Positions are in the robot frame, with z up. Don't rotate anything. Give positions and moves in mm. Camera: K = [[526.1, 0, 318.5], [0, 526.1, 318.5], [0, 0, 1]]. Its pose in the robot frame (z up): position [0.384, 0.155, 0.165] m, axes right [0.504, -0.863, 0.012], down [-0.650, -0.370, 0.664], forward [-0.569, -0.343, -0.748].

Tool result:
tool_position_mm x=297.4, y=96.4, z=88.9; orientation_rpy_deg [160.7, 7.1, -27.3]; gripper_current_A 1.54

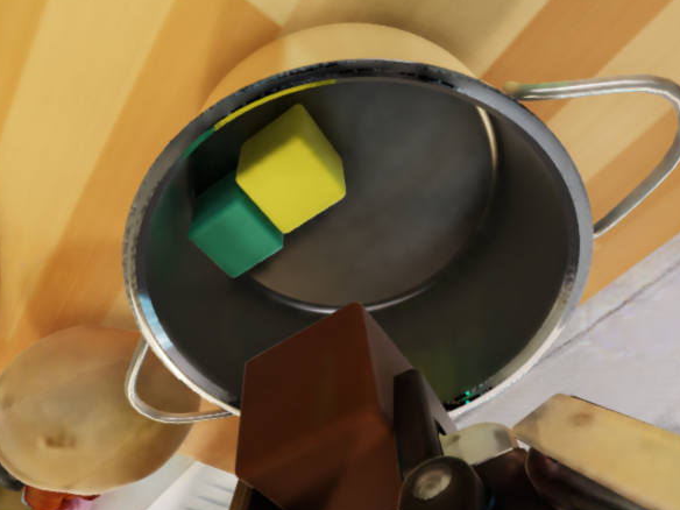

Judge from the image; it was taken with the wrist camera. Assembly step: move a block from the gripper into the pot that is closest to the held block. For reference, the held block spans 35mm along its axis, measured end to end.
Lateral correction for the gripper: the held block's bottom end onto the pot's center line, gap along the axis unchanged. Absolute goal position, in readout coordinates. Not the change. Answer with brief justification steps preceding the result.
Now at x=297.4, y=96.4, z=88.9
Move by x=7.9, y=-2.6, z=0.0
x: 297.4 + 7.9 = 305.3
y: 96.4 - 2.6 = 93.8
z: 88.9 + 0.0 = 88.9
Final answer: x=305.3, y=93.8, z=88.9

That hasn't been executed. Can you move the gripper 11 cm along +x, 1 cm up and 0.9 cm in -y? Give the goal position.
x=407.4, y=87.4, z=98.9
